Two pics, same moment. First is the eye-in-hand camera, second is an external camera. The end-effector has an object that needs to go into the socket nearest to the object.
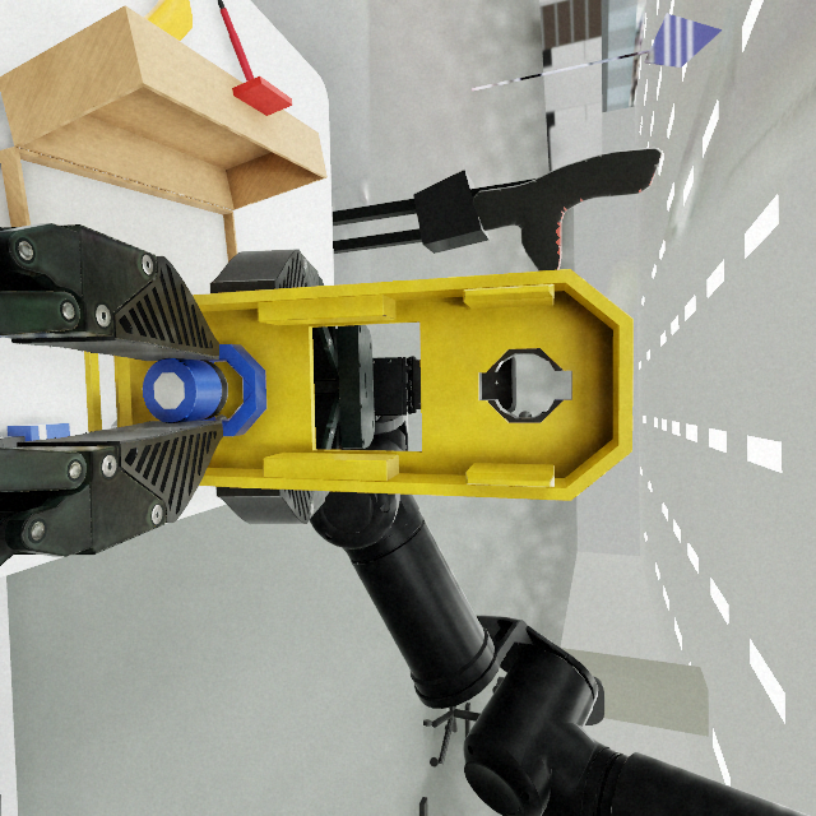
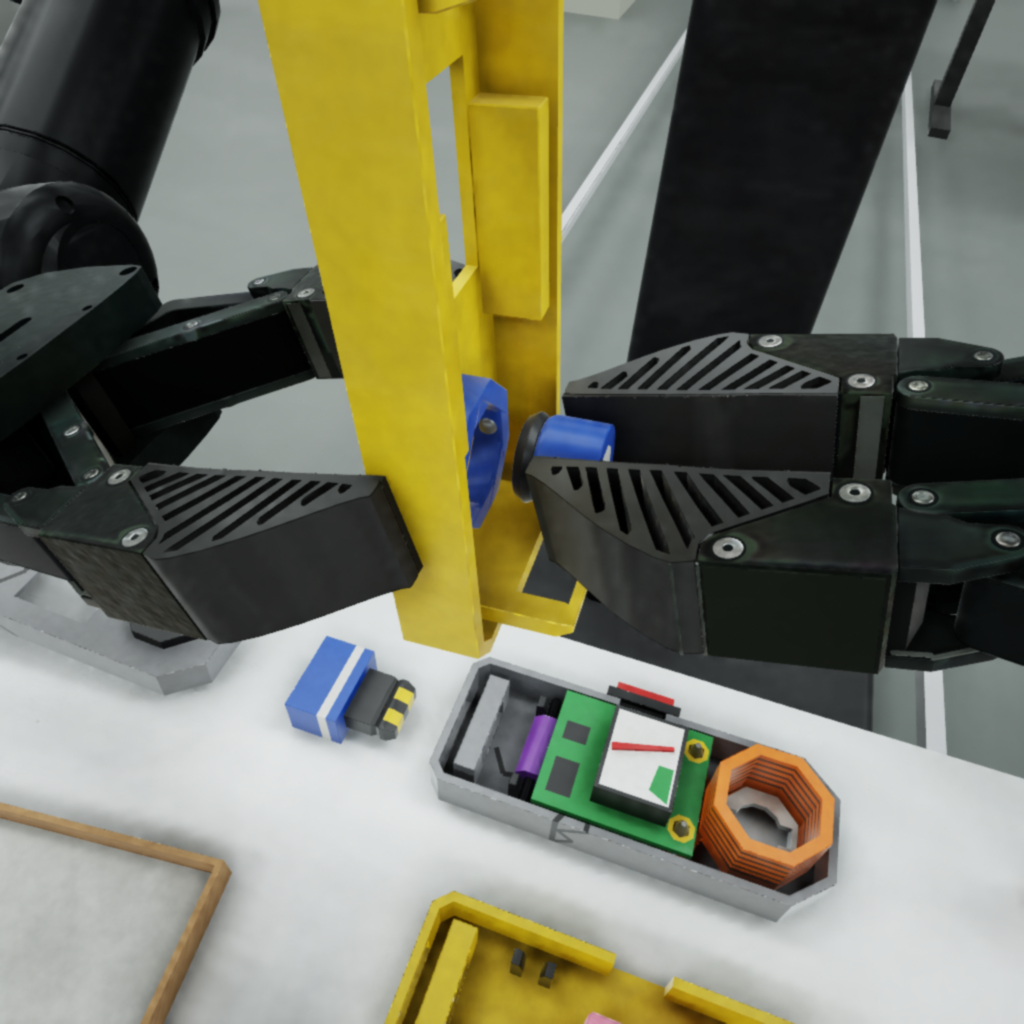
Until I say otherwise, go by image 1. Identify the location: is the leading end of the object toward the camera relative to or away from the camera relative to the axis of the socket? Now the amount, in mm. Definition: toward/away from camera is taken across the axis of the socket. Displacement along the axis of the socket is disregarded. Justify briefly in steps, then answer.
Image 1: leading end at (205, 389), socket at (214, 390)
Image 2: leading end at (524, 455), socket at (485, 457)
Let g be the gap along the axis, d the offset away from image 1's camera, and s the offset downward in image 1
s ≈ -0.4 mm
In image 1 it looks 3.1 mm out along the axis: 0.57 g + 0.82 d = 3.1
In image 2 it looks 9.1 mm out along the axis: 0.96 g + 0.2 d + 0.21 s = 9.1
Solving: g = 10.3 mm, d = -3.4 mm
Answer: Toward, 3.4 mm
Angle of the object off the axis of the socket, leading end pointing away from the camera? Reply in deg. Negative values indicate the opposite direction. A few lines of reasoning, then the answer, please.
If it were straight, the object would be seen about 36° from end-on
It's seen about 36° from end-on
Its rear end leans 36 - 36 = 0°
Answer: 0
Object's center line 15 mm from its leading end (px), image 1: (178, 390)
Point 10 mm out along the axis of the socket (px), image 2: (524, 464)
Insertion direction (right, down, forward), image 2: [-0.95, -0.19, 0.24]
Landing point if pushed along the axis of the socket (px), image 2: (483, 448)
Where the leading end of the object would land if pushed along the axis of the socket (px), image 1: (222, 388)
